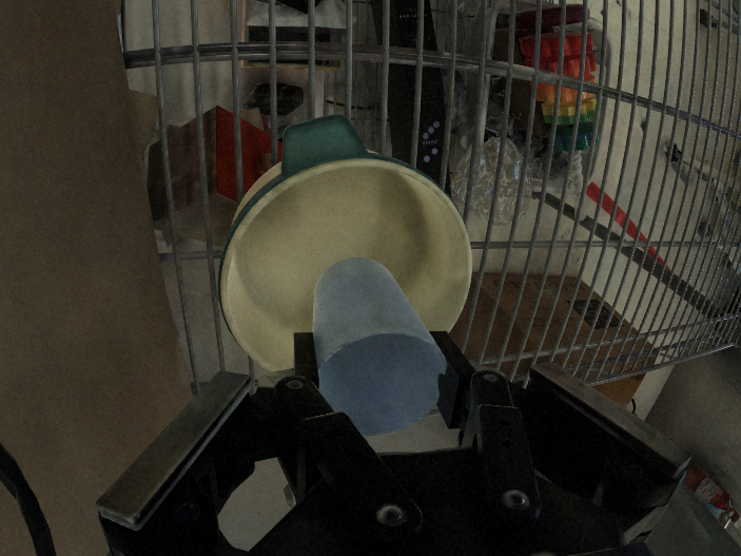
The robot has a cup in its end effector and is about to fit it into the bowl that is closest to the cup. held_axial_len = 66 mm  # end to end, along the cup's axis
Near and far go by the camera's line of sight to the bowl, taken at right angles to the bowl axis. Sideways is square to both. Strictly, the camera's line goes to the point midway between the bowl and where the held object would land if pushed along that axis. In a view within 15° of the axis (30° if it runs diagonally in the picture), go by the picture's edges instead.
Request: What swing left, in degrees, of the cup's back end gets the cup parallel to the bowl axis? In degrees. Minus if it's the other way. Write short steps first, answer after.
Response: Leading end at (354, 293)
50 mm back along its center line: (372, 359)
If it were straight, that would be at (385, 358)
The difference has a component of 11.6 px left
At about 2.66 px/mm, that's 11.6 / 2.66 = 4.4 mm
Its back end leans asin(4.4 / 50) = 5° that way, so its leading end points right
Answer: -5
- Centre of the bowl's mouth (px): (354, 291)
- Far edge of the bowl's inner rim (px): (393, 374)
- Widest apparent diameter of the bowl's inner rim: 247 px
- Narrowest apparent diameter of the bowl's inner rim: 212 px
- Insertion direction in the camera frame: [-0.09, -0.48, 0.87]
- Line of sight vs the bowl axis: 33 degrees
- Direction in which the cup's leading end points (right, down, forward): [0.01, -0.49, 0.87]
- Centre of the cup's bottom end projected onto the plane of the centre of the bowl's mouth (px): (353, 290)
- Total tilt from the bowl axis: 6 degrees
